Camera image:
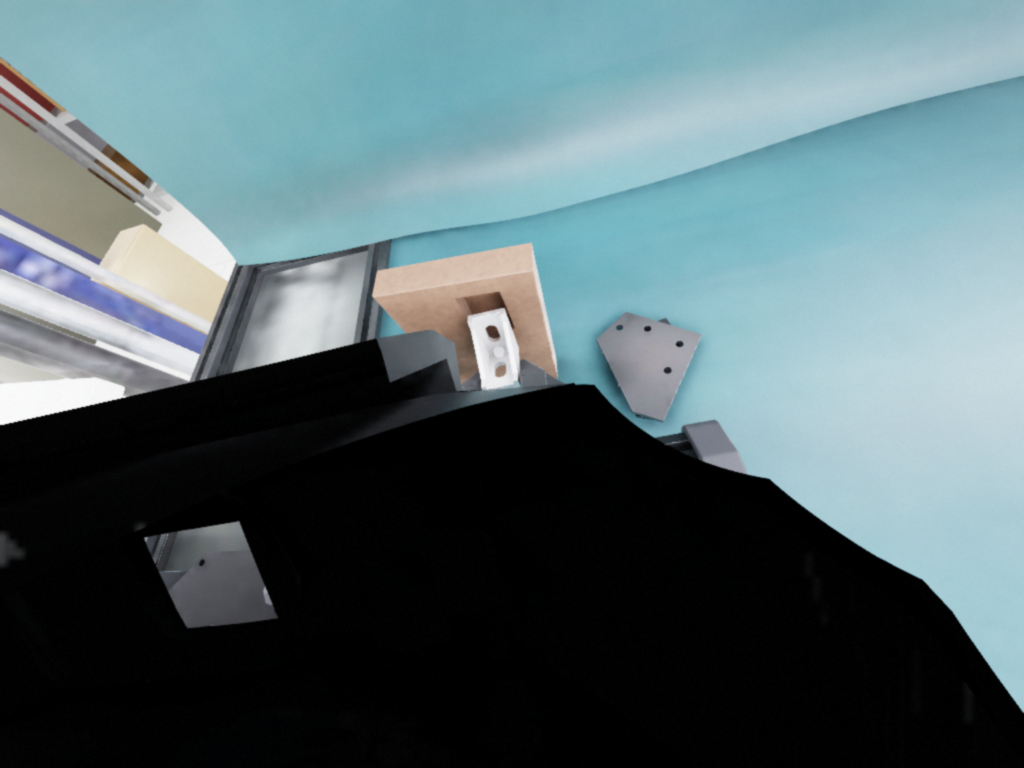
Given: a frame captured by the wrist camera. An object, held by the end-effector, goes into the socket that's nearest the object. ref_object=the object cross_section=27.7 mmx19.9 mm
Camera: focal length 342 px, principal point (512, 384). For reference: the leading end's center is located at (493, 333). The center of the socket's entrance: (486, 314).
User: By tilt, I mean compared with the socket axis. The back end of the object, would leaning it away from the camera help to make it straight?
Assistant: Yes
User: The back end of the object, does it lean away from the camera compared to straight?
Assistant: No
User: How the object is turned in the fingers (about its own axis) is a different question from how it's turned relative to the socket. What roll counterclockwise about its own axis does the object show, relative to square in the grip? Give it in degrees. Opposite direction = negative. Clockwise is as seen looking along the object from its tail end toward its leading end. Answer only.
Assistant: -2
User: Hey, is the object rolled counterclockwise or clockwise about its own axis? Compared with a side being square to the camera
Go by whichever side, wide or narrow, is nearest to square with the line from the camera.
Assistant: Counterclockwise
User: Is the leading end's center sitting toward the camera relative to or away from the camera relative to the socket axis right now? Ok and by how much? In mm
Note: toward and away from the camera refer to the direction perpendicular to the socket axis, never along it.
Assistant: Away, 7 mm
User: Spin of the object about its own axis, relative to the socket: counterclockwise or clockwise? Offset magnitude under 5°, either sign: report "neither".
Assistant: neither
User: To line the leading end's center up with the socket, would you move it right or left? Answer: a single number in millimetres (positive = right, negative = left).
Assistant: -4
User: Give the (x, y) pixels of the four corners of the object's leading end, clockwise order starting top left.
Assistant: (466, 316), (505, 307), (518, 348), (483, 355)
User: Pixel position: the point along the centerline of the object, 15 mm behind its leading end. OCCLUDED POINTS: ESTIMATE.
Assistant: (493, 352)
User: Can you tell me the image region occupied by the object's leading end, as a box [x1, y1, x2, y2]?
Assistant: [466, 307, 518, 355]
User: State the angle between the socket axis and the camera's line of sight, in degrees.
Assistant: 54°
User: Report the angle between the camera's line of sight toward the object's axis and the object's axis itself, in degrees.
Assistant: 39°
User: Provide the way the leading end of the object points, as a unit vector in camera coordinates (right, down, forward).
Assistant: [-0.04, -0.74, 0.67]
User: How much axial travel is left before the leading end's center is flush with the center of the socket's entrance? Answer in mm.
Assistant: 7 mm
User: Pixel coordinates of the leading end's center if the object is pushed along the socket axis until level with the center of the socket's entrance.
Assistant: (494, 322)
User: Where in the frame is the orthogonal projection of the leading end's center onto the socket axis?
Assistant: (486, 325)
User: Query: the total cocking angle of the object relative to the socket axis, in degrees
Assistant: 17°
